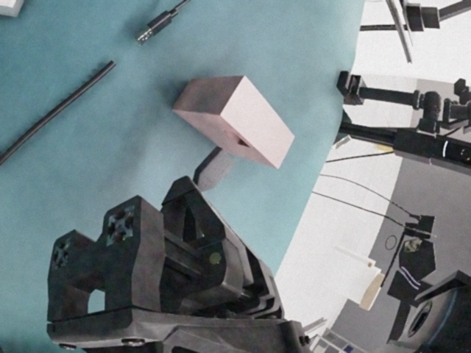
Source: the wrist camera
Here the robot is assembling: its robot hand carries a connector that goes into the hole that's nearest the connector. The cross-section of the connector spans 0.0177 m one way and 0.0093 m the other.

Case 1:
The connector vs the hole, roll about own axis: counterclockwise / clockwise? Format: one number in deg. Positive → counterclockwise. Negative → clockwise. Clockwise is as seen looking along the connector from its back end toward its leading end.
7
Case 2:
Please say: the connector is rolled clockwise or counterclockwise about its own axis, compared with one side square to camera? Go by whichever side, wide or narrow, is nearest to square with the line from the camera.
clockwise
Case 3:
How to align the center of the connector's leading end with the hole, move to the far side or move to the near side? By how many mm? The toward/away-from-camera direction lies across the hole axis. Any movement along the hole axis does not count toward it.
Can't tell exactly from this view: probably between 6.0 mm to the near side and 7.0 mm to the far side. I'd look again from closer, or from another side.
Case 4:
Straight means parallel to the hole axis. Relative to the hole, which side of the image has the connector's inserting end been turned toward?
Right
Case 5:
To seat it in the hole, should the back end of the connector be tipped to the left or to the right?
right
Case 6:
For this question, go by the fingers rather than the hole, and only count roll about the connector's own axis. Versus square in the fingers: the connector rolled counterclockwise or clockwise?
counterclockwise
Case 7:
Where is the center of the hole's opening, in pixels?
[236, 138]
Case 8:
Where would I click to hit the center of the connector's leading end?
[226, 154]
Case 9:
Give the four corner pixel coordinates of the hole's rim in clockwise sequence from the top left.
[220, 129], [233, 131], [251, 147], [238, 144]
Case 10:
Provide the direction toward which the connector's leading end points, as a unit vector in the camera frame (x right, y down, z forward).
[0.66, -0.74, 0.14]
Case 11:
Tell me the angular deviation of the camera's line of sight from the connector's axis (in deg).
80 degrees
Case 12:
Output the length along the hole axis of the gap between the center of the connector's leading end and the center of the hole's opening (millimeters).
14.2 mm
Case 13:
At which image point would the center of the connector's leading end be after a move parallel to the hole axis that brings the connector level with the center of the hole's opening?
[236, 137]
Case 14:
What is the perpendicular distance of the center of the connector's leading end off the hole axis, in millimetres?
3.1 mm
